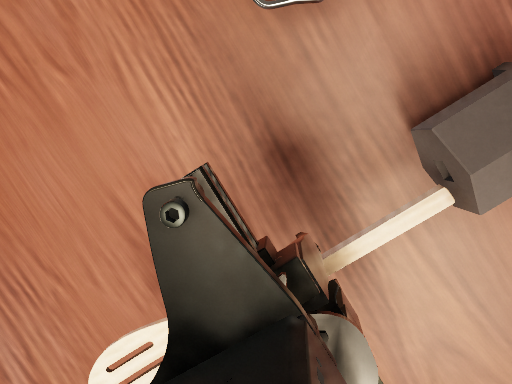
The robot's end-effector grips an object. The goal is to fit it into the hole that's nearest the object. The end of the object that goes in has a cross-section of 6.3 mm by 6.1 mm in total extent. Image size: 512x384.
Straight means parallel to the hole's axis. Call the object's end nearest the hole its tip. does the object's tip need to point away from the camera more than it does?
yes
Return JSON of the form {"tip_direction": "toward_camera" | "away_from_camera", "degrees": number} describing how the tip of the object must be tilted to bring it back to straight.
{"tip_direction": "away_from_camera", "degrees": 6}
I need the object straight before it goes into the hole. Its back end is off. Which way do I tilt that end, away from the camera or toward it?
Toward the camera.
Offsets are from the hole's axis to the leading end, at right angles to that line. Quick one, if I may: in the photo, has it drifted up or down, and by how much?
Down, 6.6 mm
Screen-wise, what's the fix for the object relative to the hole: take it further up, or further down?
Take it further up on the screen.
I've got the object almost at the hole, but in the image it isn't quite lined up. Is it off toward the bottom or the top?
bottom
